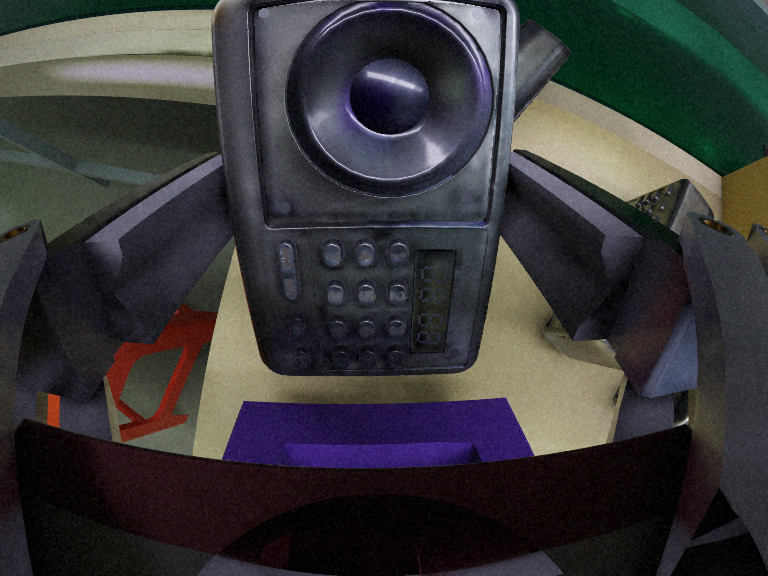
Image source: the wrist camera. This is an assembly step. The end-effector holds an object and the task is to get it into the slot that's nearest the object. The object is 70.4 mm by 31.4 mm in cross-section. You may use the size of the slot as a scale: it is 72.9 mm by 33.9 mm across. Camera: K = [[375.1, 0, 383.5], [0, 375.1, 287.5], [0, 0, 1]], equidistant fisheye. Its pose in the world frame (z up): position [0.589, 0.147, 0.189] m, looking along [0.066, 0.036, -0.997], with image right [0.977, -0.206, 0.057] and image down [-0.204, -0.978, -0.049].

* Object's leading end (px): [369, 351]
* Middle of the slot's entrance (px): [381, 479]
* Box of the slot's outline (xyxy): [266, 439, 498, 517]
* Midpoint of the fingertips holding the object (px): [366, 170]
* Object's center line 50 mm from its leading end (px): [365, 212]
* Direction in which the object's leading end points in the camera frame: [0.00, 0.85, 0.52]
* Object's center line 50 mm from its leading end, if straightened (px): [370, 205]
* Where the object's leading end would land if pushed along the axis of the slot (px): [368, 423]
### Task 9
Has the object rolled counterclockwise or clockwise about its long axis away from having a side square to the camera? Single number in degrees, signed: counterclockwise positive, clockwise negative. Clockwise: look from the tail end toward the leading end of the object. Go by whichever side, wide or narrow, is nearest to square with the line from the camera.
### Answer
-1
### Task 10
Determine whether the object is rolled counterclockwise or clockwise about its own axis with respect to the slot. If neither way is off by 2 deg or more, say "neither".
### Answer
neither
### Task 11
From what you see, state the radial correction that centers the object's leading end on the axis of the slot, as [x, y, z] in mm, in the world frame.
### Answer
[1.0, -12.8, 26.1]
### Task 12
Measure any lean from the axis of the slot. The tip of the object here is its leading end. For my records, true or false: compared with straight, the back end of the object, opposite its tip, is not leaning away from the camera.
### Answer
True
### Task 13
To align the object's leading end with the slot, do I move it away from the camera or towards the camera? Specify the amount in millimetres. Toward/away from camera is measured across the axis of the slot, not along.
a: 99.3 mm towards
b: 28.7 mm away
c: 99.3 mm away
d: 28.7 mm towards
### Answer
d
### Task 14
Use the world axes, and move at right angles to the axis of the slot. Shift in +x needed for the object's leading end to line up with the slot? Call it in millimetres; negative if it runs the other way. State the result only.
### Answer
1.0
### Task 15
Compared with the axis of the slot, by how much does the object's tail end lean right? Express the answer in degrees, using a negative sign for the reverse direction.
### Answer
-1
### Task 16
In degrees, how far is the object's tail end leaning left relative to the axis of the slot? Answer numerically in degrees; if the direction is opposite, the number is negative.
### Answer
1
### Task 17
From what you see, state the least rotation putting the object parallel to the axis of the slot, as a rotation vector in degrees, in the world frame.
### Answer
[-9, 3, -1]
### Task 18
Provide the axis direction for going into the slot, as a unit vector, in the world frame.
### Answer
[-0.19, -0.89, -0.43]
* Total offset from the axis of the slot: 29.1 mm
